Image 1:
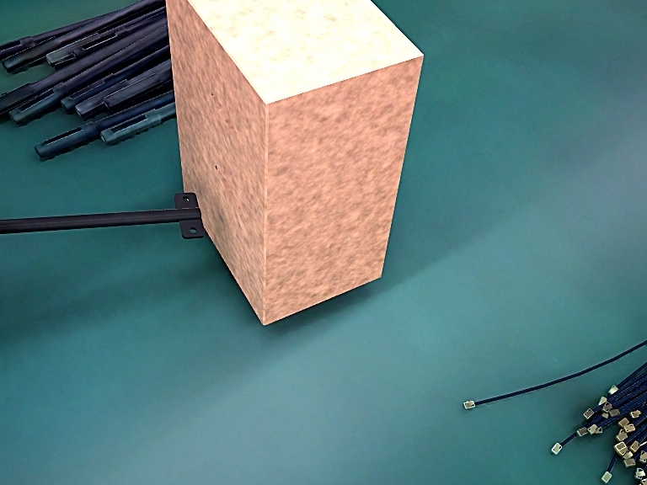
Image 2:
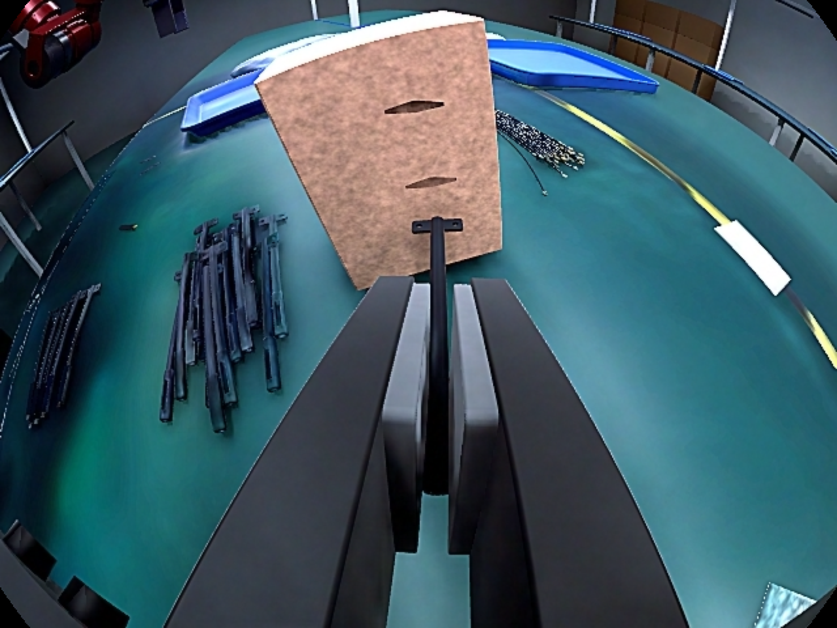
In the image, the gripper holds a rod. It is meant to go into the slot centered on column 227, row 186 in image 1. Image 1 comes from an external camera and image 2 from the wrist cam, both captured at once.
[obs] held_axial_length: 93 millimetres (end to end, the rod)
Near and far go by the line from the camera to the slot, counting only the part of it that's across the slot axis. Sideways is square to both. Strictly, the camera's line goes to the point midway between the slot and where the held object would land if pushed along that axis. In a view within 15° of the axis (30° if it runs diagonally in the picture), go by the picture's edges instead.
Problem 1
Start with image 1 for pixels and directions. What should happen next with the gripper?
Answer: Tilt the rod's rear end 15.4° toward the bottom of the picture, pivoting on its leading end. Move the rod 0.55 cm toward the top of the picture and 0.93 cm nearer to the camera. Then push it straight in.
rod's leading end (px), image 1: (200,213)
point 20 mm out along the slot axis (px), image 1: (169,206)
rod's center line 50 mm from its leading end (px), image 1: (40,224)
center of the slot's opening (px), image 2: (431,182)
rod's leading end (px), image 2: (437,220)
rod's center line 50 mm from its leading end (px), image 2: (438,319)
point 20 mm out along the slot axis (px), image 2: (445,213)
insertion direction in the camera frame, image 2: [-0.20, -0.78, 0.60]
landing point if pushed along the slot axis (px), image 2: (431,206)
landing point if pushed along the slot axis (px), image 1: (226,204)
